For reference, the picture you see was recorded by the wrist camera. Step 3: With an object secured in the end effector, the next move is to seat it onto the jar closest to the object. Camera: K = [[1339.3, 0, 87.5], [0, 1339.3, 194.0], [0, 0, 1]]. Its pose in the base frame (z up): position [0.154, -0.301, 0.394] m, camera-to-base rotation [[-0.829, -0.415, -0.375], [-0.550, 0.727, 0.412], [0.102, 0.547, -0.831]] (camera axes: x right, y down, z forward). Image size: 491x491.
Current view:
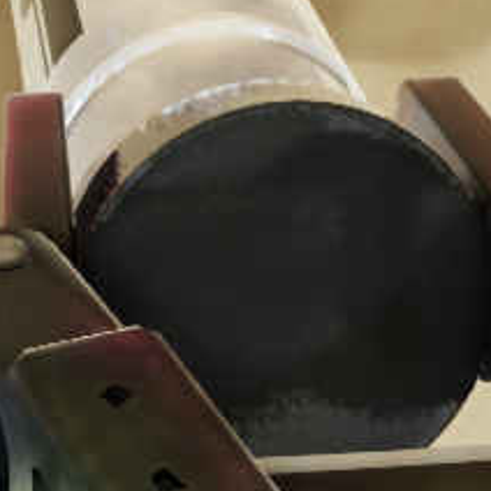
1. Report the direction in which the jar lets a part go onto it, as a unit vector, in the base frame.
[0.00, 0.00, -1.00]

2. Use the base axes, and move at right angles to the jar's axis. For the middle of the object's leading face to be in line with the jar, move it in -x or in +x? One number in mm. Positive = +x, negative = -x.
1

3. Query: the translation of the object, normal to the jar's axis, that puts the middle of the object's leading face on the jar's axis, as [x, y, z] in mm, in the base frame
[0.6, 1.7, 0.0]

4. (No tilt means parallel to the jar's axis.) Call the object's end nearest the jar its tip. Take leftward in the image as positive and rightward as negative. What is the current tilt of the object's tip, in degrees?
5.7°

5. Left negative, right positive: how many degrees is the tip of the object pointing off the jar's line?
-5.7°

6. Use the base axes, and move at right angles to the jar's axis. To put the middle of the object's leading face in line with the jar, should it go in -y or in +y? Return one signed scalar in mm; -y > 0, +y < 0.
-2

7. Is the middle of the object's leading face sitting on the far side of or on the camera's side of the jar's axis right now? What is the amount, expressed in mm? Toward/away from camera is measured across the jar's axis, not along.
1 mm to the camera's side

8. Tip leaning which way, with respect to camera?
Away from the camera.

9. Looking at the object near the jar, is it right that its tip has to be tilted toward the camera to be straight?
Yes
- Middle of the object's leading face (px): (261, 277)
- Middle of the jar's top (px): (230, 234)
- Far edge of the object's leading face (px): (325, 447)
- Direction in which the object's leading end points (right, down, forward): [-0.09, -0.26, 0.96]
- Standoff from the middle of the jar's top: 10 mm
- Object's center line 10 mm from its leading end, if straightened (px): (281, 335)
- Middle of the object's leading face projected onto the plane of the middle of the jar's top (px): (243, 225)
